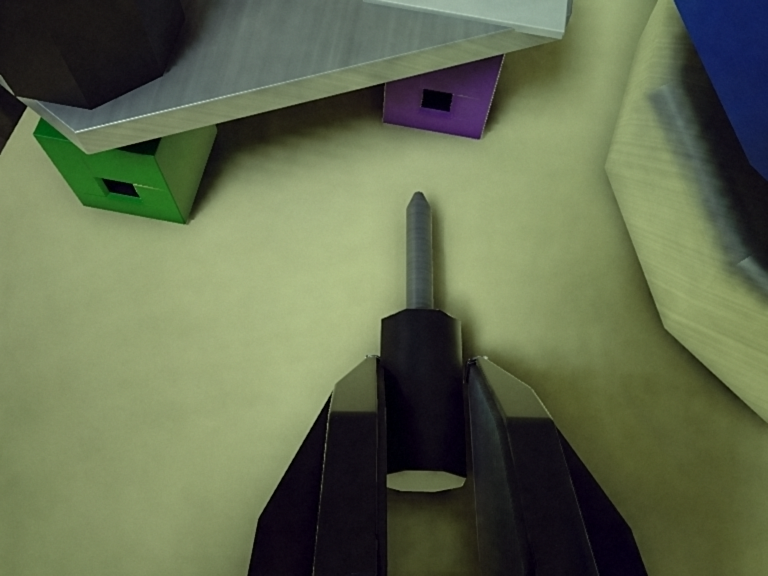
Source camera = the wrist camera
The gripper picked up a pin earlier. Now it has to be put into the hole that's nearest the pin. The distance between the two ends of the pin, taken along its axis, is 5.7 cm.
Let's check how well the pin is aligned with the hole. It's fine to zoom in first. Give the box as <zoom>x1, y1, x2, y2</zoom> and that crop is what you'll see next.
<zoom>230, 10, 590, 370</zoom>
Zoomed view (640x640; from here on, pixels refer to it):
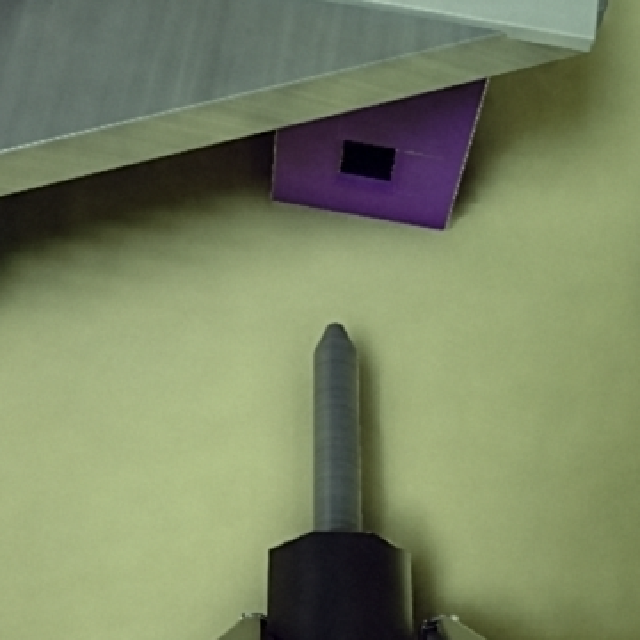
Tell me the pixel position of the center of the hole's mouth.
[366, 164]
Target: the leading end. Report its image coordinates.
[335, 325]
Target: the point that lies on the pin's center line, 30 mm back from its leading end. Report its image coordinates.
[337, 567]
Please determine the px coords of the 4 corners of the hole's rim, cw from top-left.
[342, 142], [395, 151], [390, 185], [339, 177]
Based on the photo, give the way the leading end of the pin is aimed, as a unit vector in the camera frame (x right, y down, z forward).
[0.02, -0.88, 0.48]
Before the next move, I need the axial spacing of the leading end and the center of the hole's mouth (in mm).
21 mm
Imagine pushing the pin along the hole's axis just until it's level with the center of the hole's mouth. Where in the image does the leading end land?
[364, 177]
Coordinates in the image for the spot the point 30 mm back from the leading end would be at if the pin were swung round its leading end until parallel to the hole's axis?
[285, 572]
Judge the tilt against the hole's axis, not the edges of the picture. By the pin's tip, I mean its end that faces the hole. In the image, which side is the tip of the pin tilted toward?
Left
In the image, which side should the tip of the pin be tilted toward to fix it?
Right
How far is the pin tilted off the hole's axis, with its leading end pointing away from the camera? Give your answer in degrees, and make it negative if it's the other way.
+5.8
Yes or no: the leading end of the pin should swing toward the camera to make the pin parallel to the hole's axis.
yes
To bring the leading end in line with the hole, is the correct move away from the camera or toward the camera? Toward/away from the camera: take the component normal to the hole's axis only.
toward
